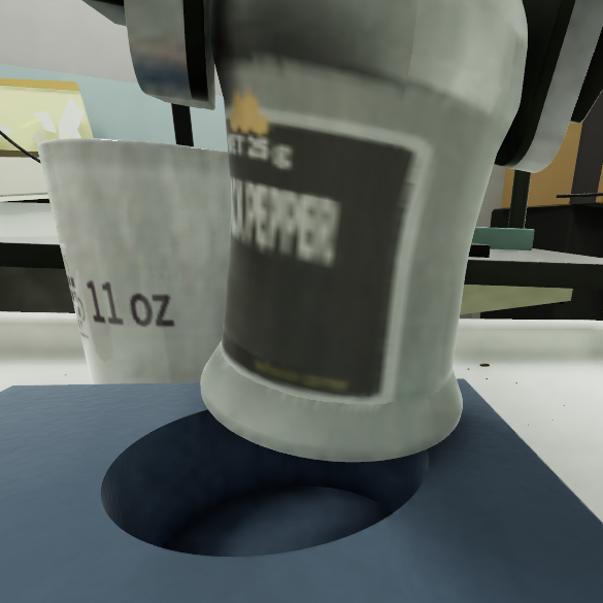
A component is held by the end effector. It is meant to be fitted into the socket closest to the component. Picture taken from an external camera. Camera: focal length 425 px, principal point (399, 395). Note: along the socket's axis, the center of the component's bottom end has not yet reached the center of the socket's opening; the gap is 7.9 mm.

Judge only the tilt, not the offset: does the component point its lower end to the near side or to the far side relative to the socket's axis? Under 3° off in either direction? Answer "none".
Far side
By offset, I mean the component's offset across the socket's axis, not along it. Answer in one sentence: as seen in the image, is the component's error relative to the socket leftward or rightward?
Its error is rightward.
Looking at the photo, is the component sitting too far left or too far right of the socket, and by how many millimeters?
Too far right, 10.2 mm
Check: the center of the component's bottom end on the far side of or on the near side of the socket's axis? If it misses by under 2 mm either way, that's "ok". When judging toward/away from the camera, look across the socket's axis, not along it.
Far side
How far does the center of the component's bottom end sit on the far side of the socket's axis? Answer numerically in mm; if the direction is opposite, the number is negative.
7.1
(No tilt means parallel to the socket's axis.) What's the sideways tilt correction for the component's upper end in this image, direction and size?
Left, 5°
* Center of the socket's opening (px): (279, 451)
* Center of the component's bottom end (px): (337, 390)
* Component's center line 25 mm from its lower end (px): (353, 246)
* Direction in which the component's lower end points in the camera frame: [-0.16, 0.88, 0.44]
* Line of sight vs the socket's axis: 62°
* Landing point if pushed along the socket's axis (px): (338, 429)
